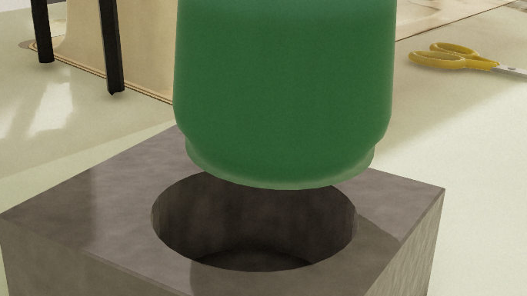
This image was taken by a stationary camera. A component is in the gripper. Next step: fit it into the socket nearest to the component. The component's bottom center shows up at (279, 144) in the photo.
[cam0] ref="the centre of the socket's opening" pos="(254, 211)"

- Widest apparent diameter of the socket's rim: 208 px
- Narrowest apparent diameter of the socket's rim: 106 px
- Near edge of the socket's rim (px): (250, 272)
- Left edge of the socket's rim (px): (151, 207)
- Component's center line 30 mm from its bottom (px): (285, 31)
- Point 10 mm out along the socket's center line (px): (255, 178)
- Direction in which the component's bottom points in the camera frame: [-0.03, 0.89, 0.45]
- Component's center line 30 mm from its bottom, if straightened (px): (284, 30)
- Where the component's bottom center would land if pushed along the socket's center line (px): (276, 209)
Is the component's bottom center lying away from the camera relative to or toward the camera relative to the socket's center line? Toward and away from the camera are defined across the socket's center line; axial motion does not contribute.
Away
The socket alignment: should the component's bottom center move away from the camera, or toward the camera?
Toward
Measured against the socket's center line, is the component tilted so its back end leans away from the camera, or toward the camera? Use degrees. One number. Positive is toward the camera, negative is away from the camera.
0.7
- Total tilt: 0.7°
